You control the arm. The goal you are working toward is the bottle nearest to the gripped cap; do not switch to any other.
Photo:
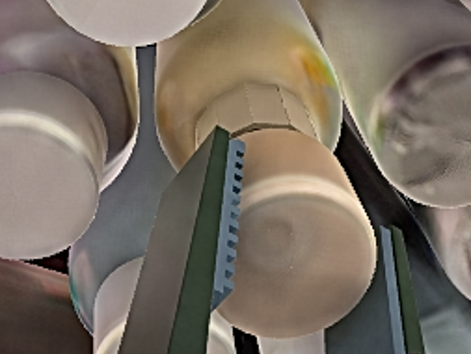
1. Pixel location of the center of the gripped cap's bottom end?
(270, 203)
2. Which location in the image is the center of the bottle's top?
(266, 185)
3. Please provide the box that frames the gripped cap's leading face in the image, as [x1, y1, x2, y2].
[190, 128, 348, 272]
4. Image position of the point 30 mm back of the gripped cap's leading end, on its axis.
(290, 262)
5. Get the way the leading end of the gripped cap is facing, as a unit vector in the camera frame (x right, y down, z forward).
[-0.18, -0.43, 0.88]
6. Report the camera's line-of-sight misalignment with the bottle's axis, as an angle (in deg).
27°
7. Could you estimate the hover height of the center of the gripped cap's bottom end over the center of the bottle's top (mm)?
3.2 mm
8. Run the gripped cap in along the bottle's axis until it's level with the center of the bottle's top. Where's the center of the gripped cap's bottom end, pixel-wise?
(269, 197)
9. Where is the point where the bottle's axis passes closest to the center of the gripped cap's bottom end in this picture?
(267, 191)
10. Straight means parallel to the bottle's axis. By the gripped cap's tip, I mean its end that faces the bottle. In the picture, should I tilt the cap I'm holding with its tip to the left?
No
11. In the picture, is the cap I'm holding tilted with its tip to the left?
Yes
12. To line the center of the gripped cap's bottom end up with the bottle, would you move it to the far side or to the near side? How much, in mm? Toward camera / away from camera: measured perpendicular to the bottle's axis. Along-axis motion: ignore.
Near side, 3.3 mm
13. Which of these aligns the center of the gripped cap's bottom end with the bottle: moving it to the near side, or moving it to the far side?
Near side
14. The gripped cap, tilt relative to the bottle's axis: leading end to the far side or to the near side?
Far side
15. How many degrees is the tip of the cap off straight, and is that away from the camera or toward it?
2°, away from the camera
